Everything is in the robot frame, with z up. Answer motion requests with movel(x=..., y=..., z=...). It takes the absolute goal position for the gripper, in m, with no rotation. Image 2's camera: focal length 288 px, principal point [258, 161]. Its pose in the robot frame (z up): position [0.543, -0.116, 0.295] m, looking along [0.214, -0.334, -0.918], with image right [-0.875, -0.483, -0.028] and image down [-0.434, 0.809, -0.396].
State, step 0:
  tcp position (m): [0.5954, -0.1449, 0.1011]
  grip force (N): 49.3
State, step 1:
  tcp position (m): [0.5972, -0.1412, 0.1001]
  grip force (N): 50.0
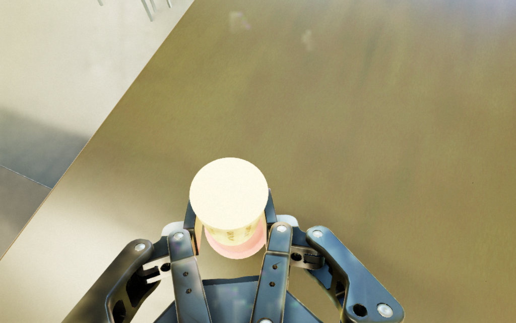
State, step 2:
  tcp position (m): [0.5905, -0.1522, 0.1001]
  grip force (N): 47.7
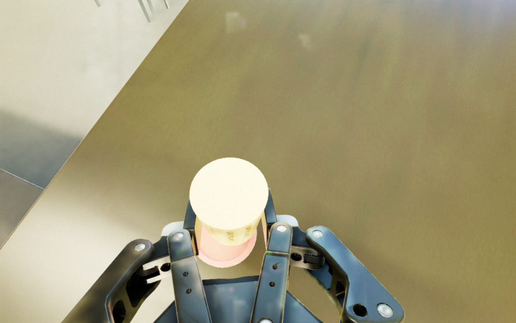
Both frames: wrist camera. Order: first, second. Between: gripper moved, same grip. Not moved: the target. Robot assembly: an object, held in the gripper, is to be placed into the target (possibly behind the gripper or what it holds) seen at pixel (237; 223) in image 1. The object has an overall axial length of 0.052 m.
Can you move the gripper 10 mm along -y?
movel(x=0.5905, y=-0.1622, z=0.1001)

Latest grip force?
47.7 N

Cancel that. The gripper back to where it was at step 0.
movel(x=0.5954, y=-0.1449, z=0.1011)
